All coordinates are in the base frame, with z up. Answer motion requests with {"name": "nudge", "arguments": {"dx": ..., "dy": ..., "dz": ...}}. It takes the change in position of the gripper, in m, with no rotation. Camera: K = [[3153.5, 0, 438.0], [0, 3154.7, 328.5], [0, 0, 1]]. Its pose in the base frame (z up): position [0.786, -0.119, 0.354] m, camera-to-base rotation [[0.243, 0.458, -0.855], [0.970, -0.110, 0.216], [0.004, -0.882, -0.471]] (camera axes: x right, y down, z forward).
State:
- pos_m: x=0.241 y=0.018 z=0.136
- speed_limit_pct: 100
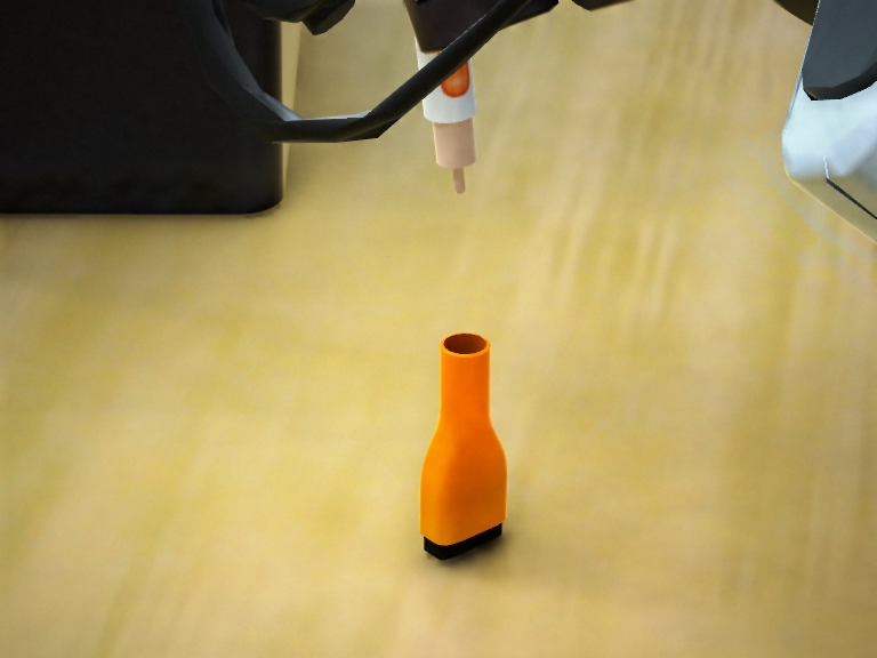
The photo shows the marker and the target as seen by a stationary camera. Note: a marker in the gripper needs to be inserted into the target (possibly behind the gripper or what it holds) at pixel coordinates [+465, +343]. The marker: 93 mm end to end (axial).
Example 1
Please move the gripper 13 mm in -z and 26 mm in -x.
{"name": "nudge", "arguments": {"dx": -0.026, "dy": 0.000, "dz": -0.013}}

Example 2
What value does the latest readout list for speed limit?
100%

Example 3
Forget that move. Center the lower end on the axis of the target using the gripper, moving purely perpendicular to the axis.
{"name": "nudge", "arguments": {"dx": -0.002, "dy": 0.002, "dz": 0.000}}
